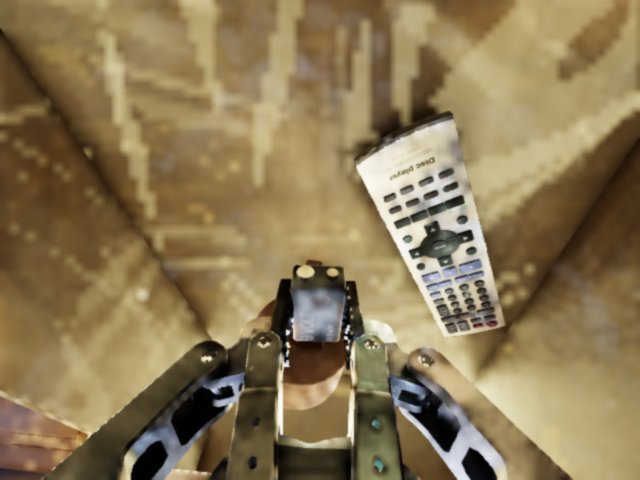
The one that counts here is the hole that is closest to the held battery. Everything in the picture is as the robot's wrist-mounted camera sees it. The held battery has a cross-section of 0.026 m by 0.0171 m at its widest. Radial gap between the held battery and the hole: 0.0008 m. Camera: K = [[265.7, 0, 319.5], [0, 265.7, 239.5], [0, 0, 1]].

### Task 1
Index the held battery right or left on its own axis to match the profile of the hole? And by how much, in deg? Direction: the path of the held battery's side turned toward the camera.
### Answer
left, 5 degrees
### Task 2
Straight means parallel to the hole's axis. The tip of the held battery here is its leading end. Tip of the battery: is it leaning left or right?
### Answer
Right.
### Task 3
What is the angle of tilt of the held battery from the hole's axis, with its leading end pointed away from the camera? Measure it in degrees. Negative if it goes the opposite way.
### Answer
-2
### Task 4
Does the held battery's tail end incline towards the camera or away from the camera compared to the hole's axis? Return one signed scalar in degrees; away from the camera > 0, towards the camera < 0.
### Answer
2
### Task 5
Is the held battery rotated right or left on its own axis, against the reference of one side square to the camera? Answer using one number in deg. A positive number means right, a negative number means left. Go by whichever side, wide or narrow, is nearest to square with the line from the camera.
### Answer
1
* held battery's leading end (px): (316, 329)
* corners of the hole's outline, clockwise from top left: (283, 315), (326, 321), (323, 349), (277, 342)
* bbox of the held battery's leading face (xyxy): [293, 316, 339, 343]
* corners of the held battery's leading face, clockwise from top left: (295, 316), (337, 317), (339, 343), (293, 341)
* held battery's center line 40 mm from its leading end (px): (318, 283)
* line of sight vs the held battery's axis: 33 degrees
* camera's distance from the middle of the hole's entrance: 17.3 cm
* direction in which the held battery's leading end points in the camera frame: [-0.03, 0.78, 0.63]
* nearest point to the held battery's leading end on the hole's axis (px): (304, 324)
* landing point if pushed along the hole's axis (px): (315, 336)
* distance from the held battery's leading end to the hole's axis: 8 mm
